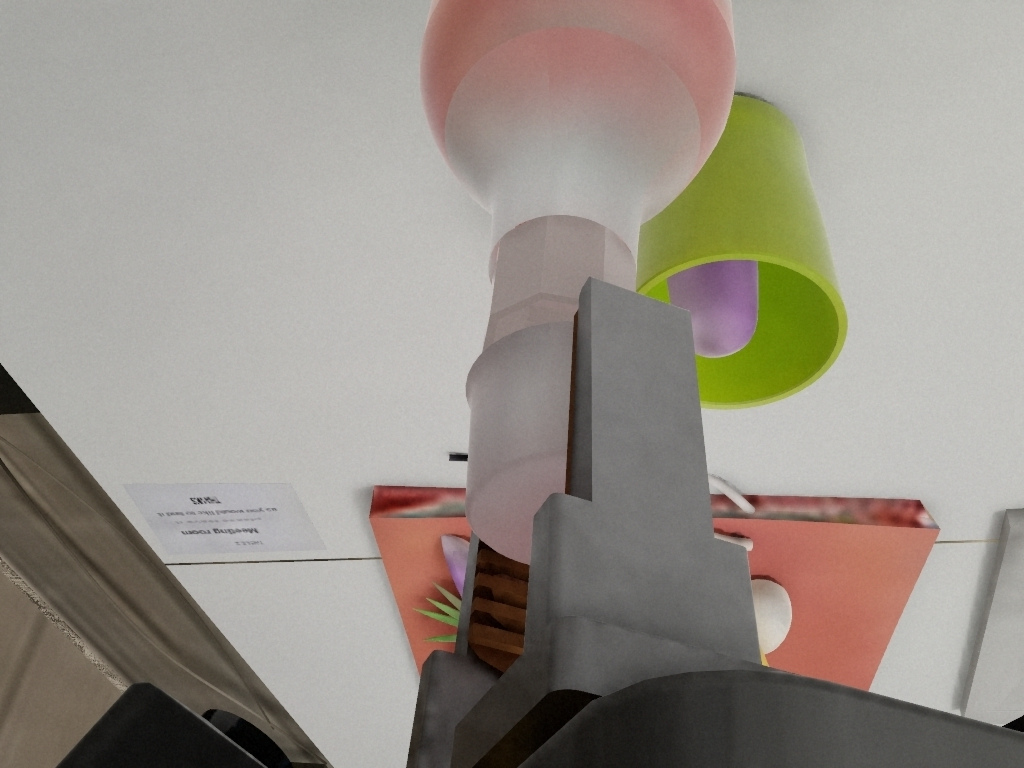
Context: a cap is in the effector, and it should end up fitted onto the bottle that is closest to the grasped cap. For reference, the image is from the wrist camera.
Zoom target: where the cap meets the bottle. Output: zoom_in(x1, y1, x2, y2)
zoom_in(370, 150, 730, 510)
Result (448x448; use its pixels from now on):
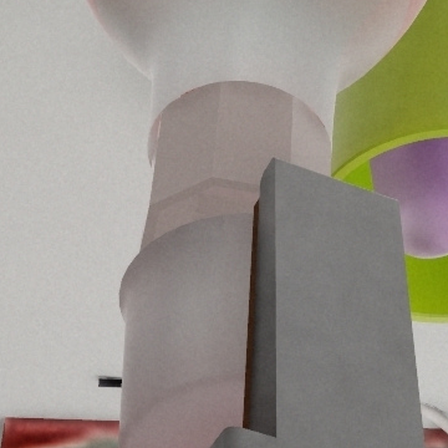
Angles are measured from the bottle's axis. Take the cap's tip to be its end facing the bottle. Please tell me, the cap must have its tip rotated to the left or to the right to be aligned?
To the right.
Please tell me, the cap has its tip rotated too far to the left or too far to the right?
Too far to the left.
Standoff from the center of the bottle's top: 9 mm
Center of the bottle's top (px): [232, 247]
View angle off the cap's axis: 50 degrees
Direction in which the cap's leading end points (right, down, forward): [0.02, -0.76, 0.64]
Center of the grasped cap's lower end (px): [248, 302]
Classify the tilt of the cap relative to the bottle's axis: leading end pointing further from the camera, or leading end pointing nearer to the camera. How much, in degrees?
Nearer, 1 degree
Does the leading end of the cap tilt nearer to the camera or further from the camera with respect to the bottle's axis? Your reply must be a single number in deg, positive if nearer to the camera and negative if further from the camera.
+1
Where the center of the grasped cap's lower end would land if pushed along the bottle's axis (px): [252, 248]
